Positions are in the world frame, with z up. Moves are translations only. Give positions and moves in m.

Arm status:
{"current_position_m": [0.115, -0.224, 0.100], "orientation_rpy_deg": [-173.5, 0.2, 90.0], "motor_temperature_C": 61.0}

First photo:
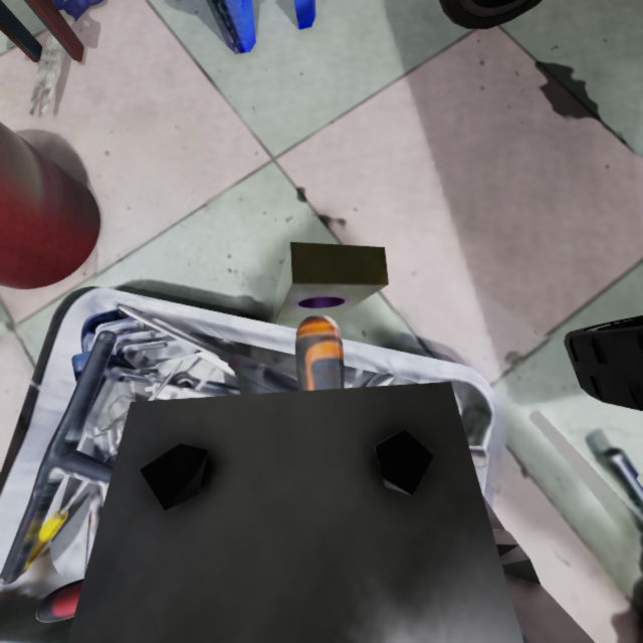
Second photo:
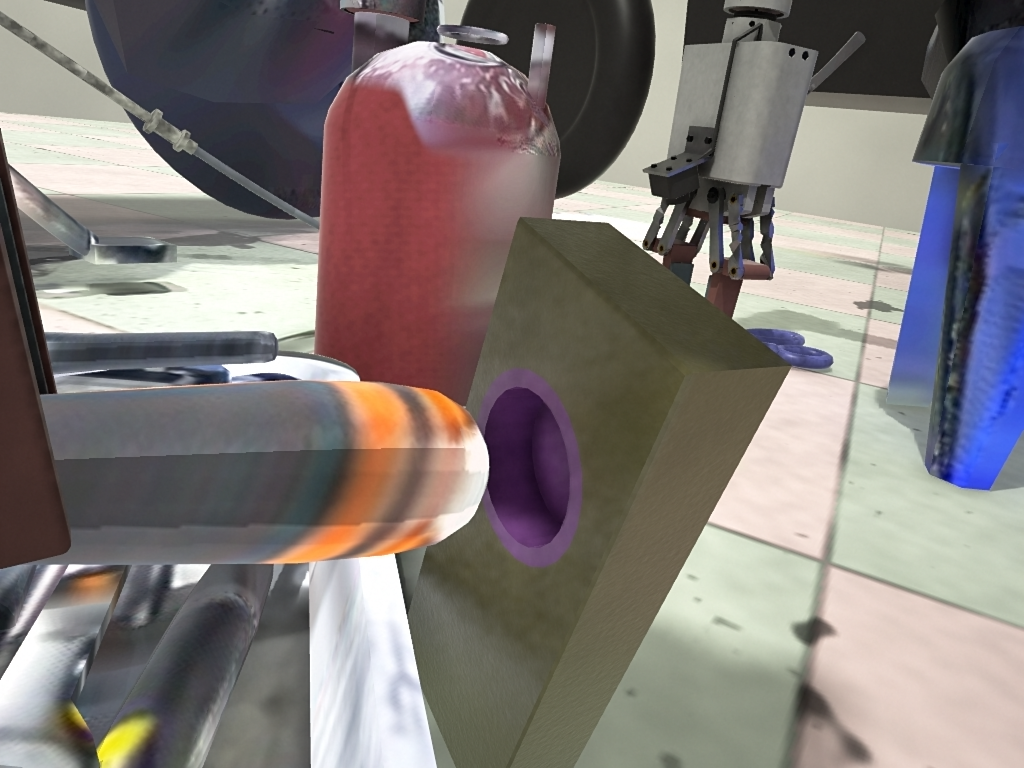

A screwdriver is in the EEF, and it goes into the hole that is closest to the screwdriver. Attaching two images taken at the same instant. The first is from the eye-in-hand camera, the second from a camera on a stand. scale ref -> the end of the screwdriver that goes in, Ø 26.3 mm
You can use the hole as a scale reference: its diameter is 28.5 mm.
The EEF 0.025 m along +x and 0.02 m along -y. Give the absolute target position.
[0.140, -0.244, 0.100]
